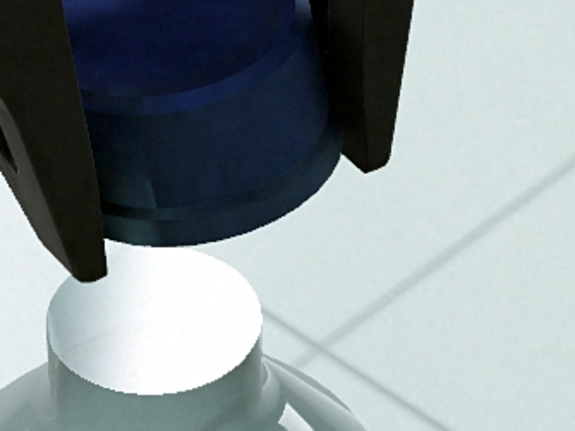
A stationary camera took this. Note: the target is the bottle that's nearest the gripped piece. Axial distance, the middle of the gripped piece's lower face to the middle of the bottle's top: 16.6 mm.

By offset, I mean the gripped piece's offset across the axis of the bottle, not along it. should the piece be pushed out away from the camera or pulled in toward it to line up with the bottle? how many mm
pulled in toward the camera, 10 mm
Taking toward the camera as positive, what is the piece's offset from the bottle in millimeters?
-10 mm
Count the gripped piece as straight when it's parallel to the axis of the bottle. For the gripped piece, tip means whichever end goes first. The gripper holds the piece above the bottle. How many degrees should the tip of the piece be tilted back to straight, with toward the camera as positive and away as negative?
-6.4°
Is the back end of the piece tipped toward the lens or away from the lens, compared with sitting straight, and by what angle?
Away from the lens, 6.4°
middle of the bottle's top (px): (153, 319)
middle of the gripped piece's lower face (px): (198, 157)
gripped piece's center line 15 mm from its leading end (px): (175, 56)
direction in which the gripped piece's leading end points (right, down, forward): [0.13, 0.79, 0.60]
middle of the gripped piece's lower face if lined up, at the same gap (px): (150, 217)
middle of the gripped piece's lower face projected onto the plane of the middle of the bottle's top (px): (201, 259)
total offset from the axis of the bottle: 1.2 cm
